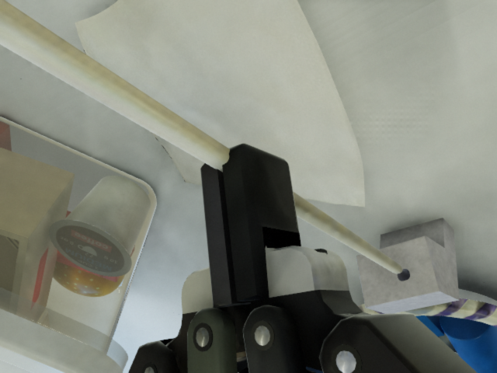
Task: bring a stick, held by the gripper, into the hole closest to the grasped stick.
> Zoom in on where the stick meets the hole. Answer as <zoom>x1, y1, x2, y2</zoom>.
<zoom>370, 220, 470, 320</zoom>
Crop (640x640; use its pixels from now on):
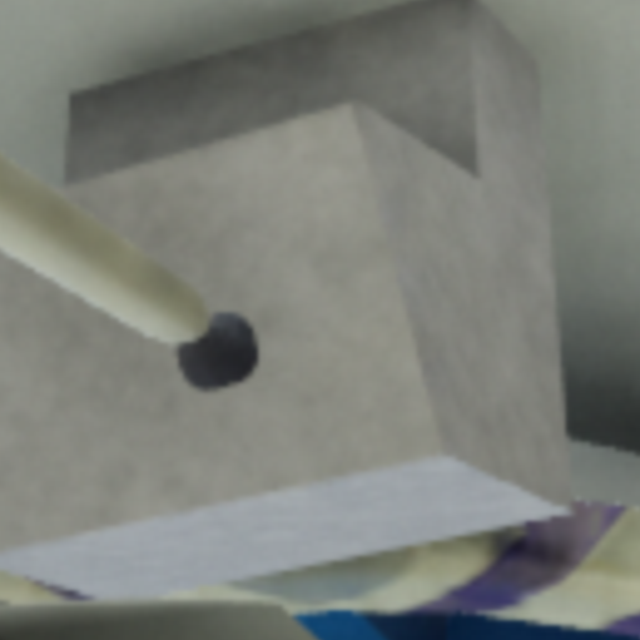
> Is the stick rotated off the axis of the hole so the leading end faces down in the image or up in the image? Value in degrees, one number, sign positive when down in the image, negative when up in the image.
3
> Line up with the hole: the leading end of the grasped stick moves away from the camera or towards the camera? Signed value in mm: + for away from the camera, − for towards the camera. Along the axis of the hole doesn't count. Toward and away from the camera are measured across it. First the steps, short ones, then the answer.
Leading end at [187, 321], hole at [217, 351]
Gap along the axis ≈ 11.9 mm
Pushed straight in, it lands at [258, 354]
Its miss has a component of 39.5 px towards the camera
Scale that way ≈ 13.87 px/mm
Offset = 39.5 / 13.87 = 2.8 mm
=> 2.8
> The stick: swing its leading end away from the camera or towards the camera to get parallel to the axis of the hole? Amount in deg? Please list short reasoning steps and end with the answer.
If it were straight, the stick would be seen about 26° from end-on
It's seen about 25° from end-on
Its rear end leans 26 - 25 = 1° towards the camera, so its leading end points away from the camera
=> Towards, 1°
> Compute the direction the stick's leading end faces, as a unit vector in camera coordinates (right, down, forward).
[0.62, 0.37, 0.70]
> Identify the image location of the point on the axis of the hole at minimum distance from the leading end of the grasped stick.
[144, 318]
